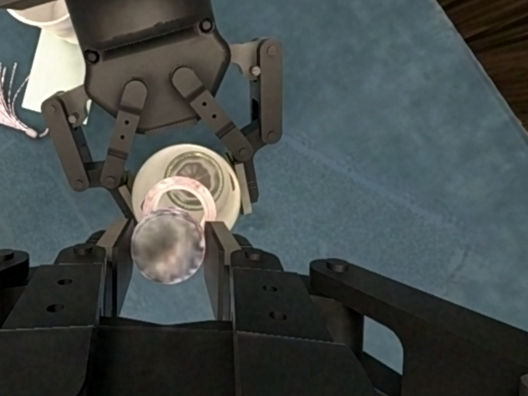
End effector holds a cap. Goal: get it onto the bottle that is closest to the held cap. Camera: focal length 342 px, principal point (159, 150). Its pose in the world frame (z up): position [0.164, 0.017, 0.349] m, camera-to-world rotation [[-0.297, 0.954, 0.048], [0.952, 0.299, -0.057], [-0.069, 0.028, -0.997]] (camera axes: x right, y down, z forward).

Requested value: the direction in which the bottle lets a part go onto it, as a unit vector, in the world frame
[0.00, 0.00, -1.00]
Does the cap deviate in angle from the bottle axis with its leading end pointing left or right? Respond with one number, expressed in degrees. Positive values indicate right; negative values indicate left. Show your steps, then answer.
Leading end at (168, 242)
10 mm back along its center line: (168, 250)
If it were straight, that would be at (167, 250)
The difference has a component of 1.0 px right
At about 2.77 px/mm, that's 1.0 / 2.77 = 0.4 mm
Its tail end leans asin(0.4 / 10) = 2° that way, so its leading end points left
Answer: -2
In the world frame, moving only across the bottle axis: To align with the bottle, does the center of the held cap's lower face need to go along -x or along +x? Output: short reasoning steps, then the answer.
Move right ≈ 3.3 mm, along [-0.30, 0.95, 0.00]
Move toward the bottom of the picture ≈ -9.3 mm, along [0.95, 0.30, 0.00]
x: 3.3 × -0.3 + -9.3 × 0.95 = -9.8 mm
Answer: -x
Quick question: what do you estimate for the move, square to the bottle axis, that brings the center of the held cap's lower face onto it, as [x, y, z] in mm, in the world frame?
[-9.9, 0.4, 0.0]
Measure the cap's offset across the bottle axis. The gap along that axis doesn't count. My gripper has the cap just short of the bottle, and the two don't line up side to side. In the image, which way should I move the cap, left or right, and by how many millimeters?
Right, 3.3 mm
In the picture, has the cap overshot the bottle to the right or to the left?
It has overshot to the left.
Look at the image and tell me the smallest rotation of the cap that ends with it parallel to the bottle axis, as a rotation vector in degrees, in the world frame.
[2, 1, 0]
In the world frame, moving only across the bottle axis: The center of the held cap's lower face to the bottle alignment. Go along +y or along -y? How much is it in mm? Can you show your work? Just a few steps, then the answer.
Move right ≈ 3.3 mm, along [-0.30, 0.95, 0.00]
Move toward the bottom of the picture ≈ -9.3 mm, along [0.95, 0.30, 0.00]
y: 3.3 × 0.95 + -9.3 × 0.3 = 0.3 mm
Answer: +y, 0.3 mm
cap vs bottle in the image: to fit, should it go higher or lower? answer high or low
high
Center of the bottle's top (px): (177, 215)
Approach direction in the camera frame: [0.07, -0.03, 1.00]
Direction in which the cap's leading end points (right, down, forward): [0.03, -0.03, 1.00]
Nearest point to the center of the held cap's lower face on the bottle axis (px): (177, 218)
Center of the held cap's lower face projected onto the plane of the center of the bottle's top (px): (169, 238)
